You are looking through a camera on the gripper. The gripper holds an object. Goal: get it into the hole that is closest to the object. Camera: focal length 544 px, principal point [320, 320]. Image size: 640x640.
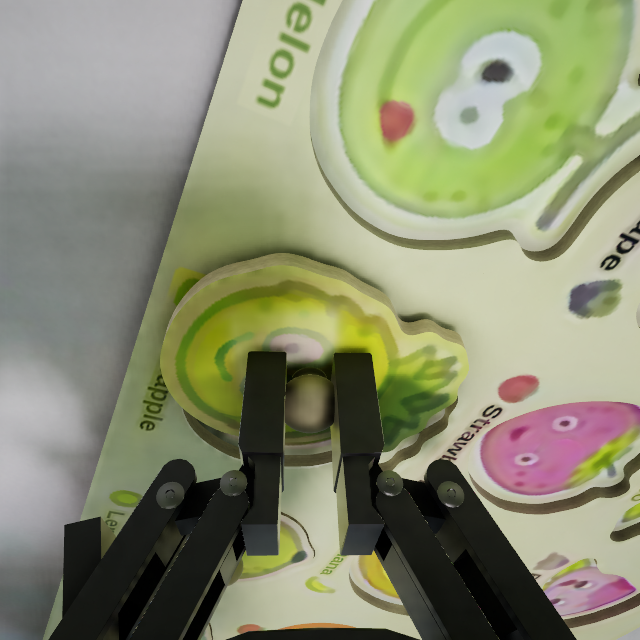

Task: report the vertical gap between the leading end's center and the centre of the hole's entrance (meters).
0.0021
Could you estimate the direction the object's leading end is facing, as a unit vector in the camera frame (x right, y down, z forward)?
[-0.03, -0.65, 0.75]
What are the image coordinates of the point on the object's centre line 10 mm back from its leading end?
[317, 400]
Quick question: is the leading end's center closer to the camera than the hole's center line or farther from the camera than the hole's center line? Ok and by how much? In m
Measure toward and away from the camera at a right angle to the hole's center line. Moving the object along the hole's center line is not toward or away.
0.0168 m closer
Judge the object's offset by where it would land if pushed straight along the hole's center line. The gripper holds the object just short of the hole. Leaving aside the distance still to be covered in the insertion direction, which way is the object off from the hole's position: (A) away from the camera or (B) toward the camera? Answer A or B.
B
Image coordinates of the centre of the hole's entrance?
[320, 409]
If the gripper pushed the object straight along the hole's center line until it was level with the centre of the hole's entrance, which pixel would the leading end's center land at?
[315, 358]
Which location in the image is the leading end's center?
[315, 364]
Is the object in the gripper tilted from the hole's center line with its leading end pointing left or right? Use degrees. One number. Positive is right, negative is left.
1
